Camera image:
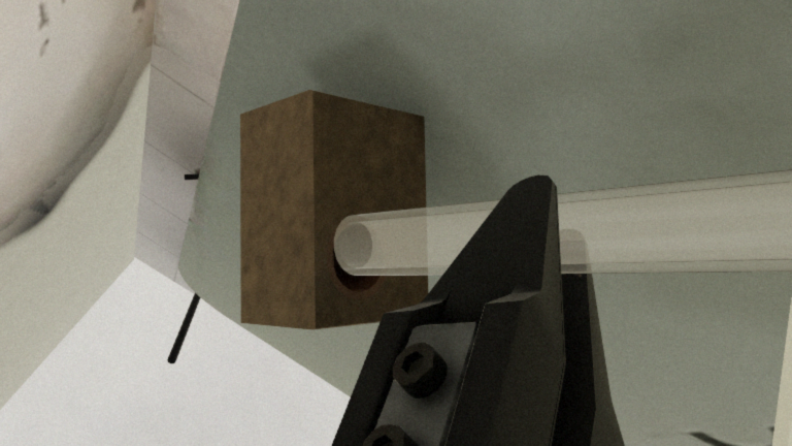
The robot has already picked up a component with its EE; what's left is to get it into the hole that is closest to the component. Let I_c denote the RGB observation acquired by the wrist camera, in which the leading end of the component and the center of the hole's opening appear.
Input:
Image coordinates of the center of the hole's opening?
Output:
(359, 257)
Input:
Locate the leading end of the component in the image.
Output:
(356, 245)
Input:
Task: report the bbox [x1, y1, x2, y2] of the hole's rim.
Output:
[332, 223, 383, 291]
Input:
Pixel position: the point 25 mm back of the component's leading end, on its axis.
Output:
(451, 239)
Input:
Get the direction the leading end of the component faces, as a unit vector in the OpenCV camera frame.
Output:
[-0.75, 0.06, 0.66]
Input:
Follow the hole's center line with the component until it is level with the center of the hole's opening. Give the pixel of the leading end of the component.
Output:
(334, 246)
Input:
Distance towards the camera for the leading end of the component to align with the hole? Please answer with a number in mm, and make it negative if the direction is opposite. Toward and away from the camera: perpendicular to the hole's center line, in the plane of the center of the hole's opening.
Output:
-7.1
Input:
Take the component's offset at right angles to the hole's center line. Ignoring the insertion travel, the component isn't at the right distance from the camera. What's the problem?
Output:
It's too close to the camera.
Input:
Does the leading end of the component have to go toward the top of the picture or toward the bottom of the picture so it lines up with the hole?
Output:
Down
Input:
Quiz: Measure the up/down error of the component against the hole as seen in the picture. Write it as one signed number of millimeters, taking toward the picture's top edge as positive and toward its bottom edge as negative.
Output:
+2.8 mm
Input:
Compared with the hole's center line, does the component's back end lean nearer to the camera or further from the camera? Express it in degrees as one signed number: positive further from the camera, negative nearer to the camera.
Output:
3
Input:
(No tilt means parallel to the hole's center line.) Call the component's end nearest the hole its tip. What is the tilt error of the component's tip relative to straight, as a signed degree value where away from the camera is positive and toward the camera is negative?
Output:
-3°
